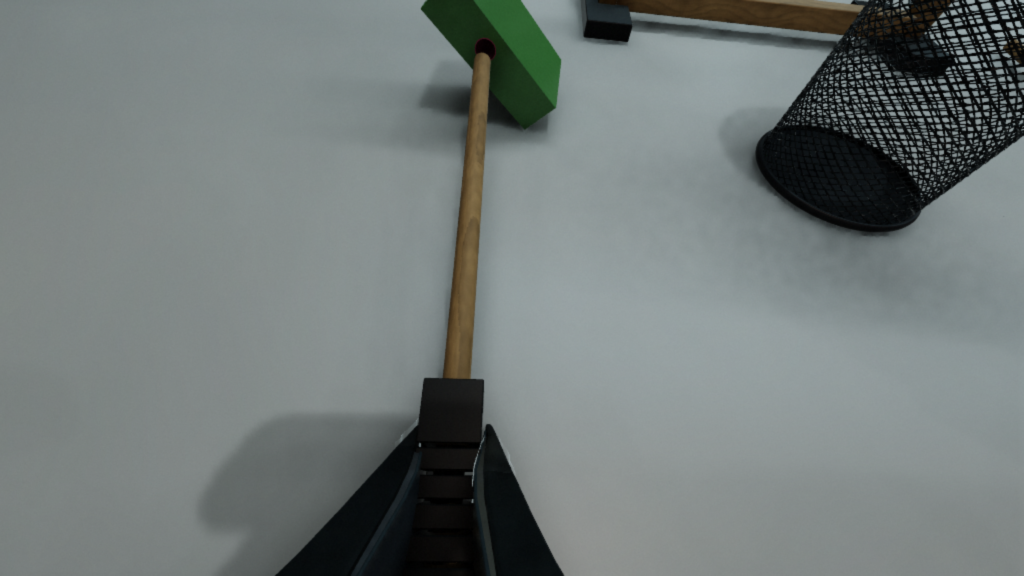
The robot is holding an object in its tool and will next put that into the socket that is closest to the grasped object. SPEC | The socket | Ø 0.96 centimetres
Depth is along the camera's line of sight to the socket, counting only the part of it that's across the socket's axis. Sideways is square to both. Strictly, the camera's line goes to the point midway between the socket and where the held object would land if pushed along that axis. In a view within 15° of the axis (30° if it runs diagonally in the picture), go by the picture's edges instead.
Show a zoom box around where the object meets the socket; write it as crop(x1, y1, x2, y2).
crop(420, 10, 520, 110)
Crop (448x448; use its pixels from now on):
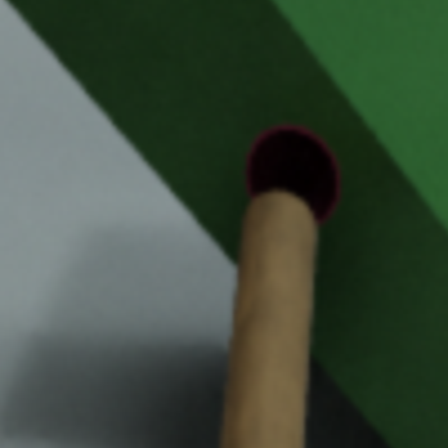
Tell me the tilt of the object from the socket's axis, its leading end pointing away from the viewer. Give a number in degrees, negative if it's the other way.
-2.6
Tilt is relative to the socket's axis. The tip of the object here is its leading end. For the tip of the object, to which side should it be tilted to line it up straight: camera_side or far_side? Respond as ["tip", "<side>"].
["tip", "far_side"]
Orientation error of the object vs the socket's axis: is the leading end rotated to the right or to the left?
left
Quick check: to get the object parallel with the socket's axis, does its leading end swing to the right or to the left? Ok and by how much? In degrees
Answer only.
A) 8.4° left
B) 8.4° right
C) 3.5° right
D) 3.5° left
B
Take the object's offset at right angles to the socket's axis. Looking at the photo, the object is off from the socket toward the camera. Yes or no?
No
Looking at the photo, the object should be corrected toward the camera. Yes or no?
Yes
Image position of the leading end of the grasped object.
[279, 222]
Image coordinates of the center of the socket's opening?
[292, 179]
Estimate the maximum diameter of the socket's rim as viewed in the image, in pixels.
100 px
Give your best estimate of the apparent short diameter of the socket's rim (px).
85 px
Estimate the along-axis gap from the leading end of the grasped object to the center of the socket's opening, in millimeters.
4 mm
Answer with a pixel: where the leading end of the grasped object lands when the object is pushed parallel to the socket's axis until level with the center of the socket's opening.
[285, 206]
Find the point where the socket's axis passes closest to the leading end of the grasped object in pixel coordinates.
[287, 195]
